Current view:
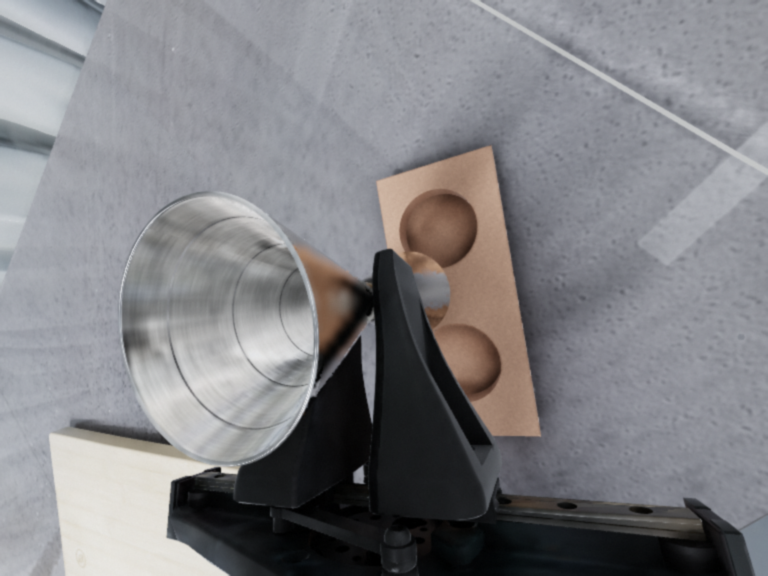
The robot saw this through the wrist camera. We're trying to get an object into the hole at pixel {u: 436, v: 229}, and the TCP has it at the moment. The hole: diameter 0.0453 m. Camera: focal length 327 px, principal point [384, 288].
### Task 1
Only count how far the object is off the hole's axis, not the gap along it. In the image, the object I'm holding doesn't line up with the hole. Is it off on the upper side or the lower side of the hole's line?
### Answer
lower

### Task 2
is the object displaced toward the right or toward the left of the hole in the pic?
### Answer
toward the left

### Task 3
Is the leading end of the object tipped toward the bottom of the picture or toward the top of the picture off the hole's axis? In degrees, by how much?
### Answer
1° down
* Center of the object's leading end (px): [408, 293]
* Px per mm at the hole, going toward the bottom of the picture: 1.8
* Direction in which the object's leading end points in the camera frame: [0.38, -0.04, 0.92]
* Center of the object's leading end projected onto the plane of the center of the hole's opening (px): [425, 290]
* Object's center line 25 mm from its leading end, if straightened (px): [389, 297]
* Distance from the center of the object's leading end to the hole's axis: 35.7 mm
